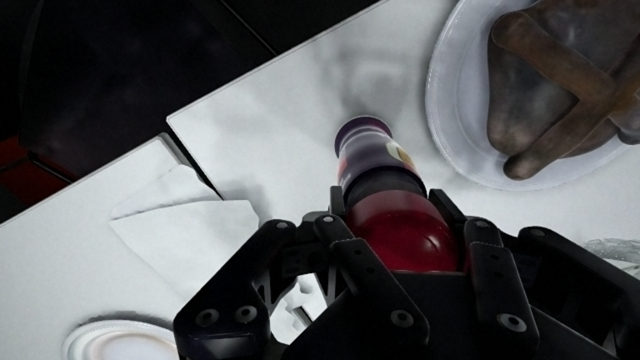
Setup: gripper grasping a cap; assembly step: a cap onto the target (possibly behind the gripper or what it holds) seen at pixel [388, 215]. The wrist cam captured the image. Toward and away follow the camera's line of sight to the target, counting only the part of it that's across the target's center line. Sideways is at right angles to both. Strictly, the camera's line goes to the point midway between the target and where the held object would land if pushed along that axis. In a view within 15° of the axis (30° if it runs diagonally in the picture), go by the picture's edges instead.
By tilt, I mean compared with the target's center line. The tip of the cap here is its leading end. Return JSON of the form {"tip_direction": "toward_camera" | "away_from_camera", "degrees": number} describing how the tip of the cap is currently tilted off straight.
{"tip_direction": "away_from_camera", "degrees": 5}
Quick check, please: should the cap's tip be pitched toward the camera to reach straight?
Yes
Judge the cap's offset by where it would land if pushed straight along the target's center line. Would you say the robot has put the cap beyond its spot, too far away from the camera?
Yes
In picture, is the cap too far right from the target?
No
